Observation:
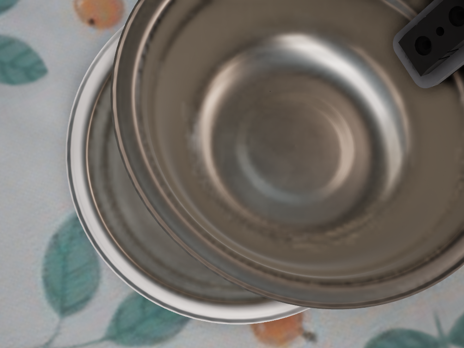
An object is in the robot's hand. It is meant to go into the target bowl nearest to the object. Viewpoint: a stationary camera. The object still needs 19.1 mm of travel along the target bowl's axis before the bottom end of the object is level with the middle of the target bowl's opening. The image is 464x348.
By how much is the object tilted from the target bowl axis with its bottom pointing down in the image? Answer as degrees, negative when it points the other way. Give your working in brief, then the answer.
Bottom at [293, 147]
30 mm back along its center line: [312, 115]
If it were straight, that would be at [299, 136]
The difference has a component of 21.1 px up in the image
At about 3.02 px/mm, that's 21.1 / 3.02 = 7.0 mm
Its upper end leans asin(7.0 / 30) = 13° that way, so its bottom points down in the image
So: 13
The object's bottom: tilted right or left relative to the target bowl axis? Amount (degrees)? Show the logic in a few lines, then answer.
Bottom at [293, 147]
30 mm back along its center line: [312, 115]
If it were straight, that would be at [299, 136]
The difference has a component of 13.9 px right
At about 3.04 px/mm, that's 13.9 / 3.04 = 4.6 mm
Its upper end leans asin(4.6 / 30) = 9° that way, so its bottom points left
So: left, 9°
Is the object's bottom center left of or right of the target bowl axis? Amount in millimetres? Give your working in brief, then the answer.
Bottom at [293, 147], target bowl at [237, 150]
Gap along the axis ≈ 19.1 mm
Pushed straight in, it lands at [290, 152]
Its miss has a component of 53.4 px right
Scale that way ≈ 2.59 px/mm
Offset = 53.4 / 2.59 = 20.6 mm
So: right, 20.6 mm
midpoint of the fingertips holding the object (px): [436, 49]
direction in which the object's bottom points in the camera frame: [-0.14, 0.31, 0.94]
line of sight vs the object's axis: 24°
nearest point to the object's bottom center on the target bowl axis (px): [237, 144]
